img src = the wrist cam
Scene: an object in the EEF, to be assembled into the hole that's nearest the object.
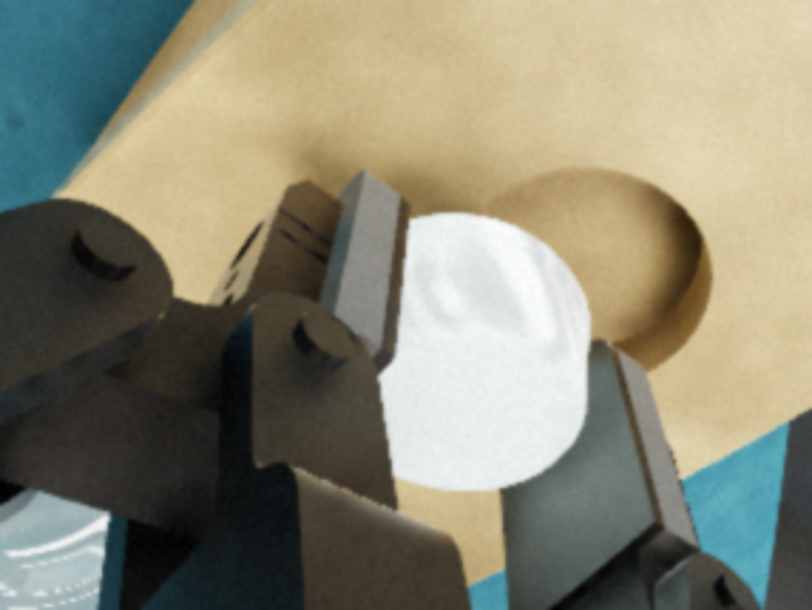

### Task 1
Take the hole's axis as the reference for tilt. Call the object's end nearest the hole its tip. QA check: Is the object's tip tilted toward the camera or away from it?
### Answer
The tip is tilted 3.3° toward the camera.
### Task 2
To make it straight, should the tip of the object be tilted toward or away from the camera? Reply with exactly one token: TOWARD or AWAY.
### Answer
AWAY
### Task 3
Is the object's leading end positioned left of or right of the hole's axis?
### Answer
Left
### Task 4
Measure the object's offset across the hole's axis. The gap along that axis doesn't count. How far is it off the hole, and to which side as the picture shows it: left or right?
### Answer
15.4 mm to the left
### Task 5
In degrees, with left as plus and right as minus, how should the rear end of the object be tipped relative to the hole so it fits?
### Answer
-3.9°
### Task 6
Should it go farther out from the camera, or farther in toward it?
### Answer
Farther out from the camera, 3.8 mm.
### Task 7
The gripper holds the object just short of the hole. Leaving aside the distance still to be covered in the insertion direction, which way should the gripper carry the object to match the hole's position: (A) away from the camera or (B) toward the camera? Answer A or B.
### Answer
A
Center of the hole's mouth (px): (580, 286)
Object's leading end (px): (463, 316)
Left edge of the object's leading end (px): (340, 308)
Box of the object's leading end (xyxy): [340, 210, 590, 406]
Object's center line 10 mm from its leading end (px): (453, 368)
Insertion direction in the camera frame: [0.11, -0.53, 0.84]
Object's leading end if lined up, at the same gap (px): (583, 341)
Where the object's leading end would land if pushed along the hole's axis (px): (469, 262)
